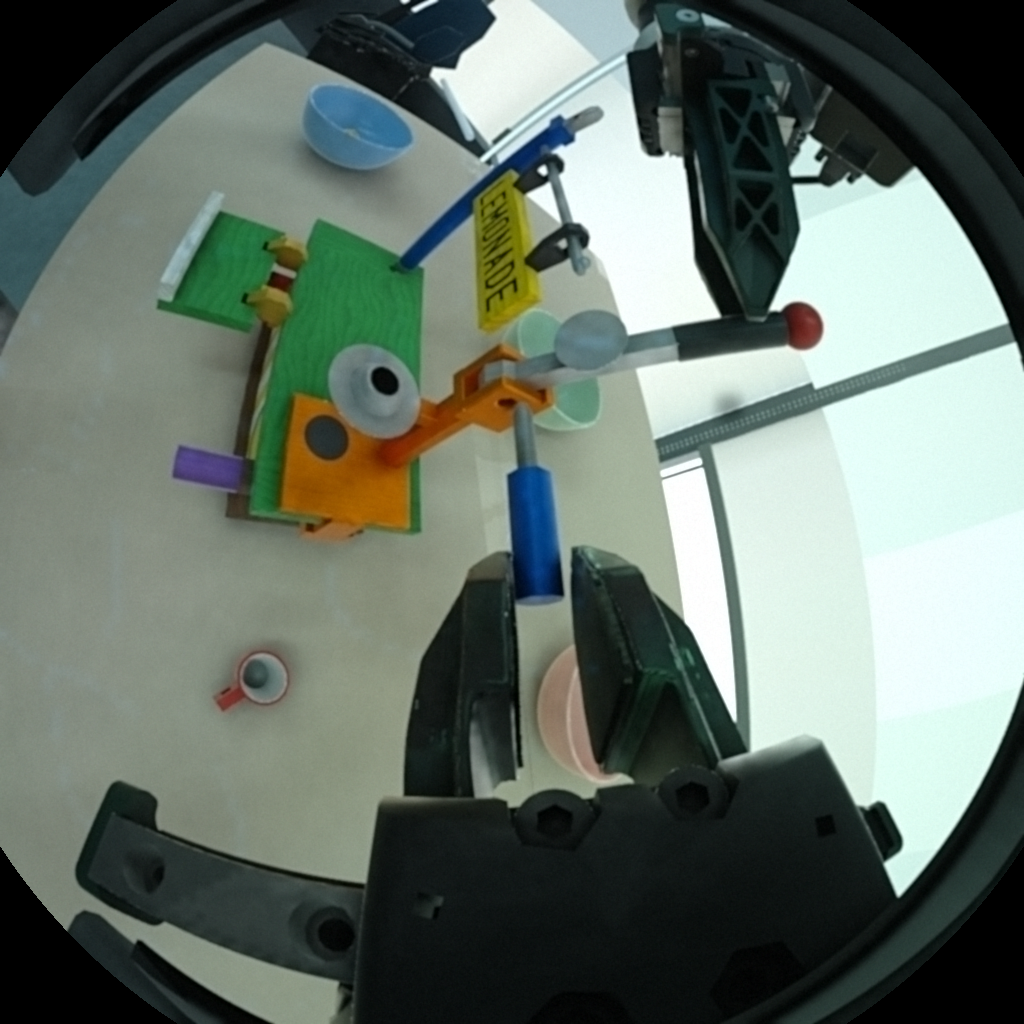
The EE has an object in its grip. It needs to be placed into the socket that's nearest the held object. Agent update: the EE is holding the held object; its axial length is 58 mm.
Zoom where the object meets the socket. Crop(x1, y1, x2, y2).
crop(420, 310, 640, 530)
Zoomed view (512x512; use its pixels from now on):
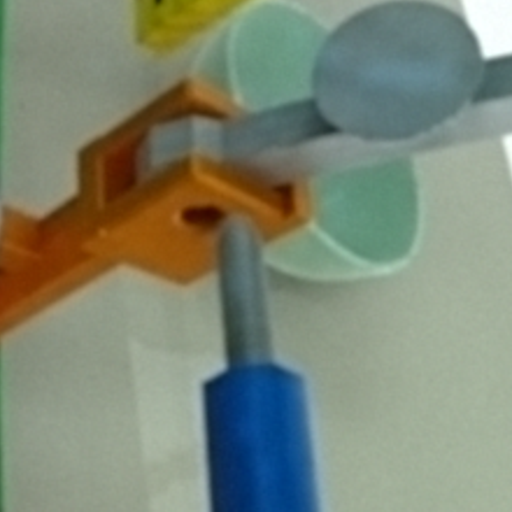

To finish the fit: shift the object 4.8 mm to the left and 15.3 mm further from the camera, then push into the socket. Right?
Not yet. Swing the object's tail end 9 degrees further from the camera, pivoting on its leading end. Then make that move, and push it straight in.
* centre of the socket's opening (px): [201, 218]
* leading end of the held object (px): [236, 222]
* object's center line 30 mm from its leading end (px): [256, 431]
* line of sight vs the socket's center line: 60 degrees
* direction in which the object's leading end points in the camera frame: [-0.06, -0.91, 0.40]
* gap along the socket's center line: 9.7 mm
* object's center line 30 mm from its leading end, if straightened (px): [257, 445]
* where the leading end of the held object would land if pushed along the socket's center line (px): [230, 159]
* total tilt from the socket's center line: 9 degrees
